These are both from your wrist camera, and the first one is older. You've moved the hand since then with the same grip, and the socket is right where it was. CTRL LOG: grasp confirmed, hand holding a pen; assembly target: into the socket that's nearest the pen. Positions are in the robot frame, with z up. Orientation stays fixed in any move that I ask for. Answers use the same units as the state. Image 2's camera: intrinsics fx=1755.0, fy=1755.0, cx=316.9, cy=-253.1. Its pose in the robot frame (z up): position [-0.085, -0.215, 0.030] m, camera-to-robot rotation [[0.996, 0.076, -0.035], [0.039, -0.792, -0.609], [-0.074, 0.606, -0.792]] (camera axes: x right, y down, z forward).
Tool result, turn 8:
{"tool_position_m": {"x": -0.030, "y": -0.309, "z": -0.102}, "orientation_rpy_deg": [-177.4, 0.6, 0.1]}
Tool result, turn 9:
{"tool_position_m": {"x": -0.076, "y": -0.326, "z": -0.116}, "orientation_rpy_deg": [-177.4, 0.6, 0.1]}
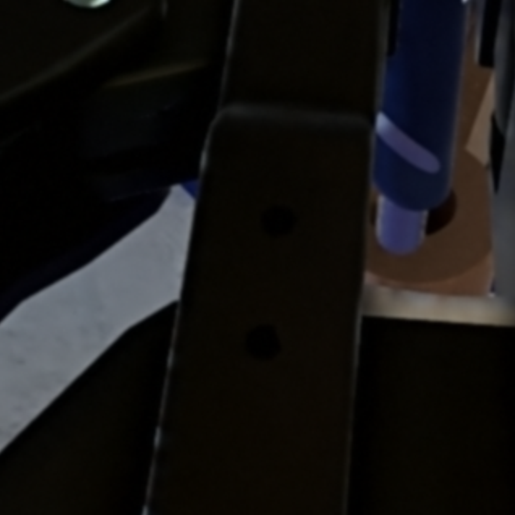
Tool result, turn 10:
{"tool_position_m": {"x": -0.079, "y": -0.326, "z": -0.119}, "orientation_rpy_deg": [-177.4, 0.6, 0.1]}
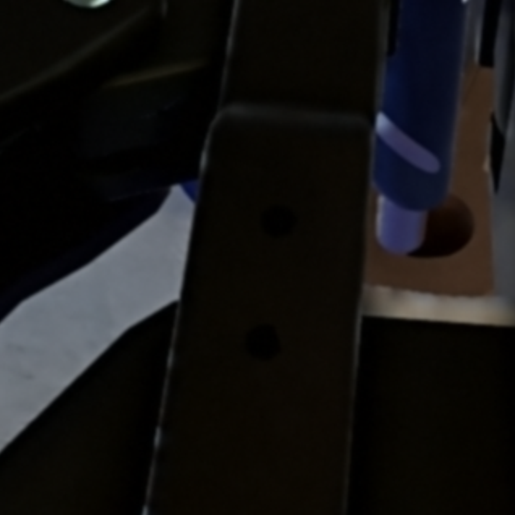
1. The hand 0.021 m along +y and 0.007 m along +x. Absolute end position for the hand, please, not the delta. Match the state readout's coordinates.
{"x": -0.072, "y": -0.305, "z": -0.119}
